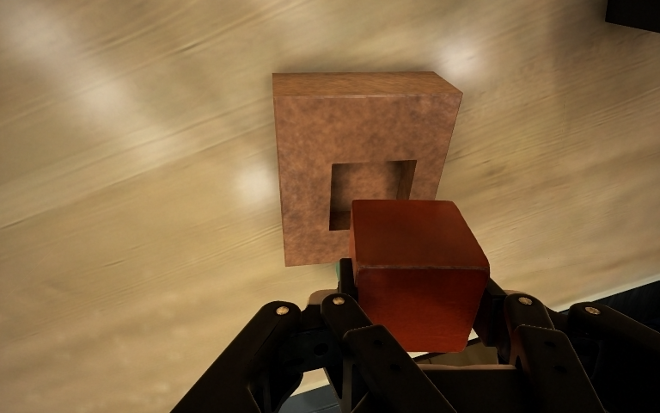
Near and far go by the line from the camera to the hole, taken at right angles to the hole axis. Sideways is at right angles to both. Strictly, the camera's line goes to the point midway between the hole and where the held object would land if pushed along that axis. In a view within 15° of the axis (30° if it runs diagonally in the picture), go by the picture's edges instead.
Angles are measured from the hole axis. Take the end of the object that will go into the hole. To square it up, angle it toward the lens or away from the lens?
Toward the lens
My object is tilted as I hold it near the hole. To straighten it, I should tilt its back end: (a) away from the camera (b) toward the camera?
a
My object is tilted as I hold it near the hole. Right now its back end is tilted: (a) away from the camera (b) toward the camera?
b
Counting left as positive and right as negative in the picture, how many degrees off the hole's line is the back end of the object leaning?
6°
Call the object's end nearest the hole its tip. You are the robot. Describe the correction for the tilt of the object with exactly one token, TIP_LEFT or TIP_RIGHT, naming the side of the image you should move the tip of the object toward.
TIP_LEFT
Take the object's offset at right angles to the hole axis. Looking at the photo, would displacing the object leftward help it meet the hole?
Yes
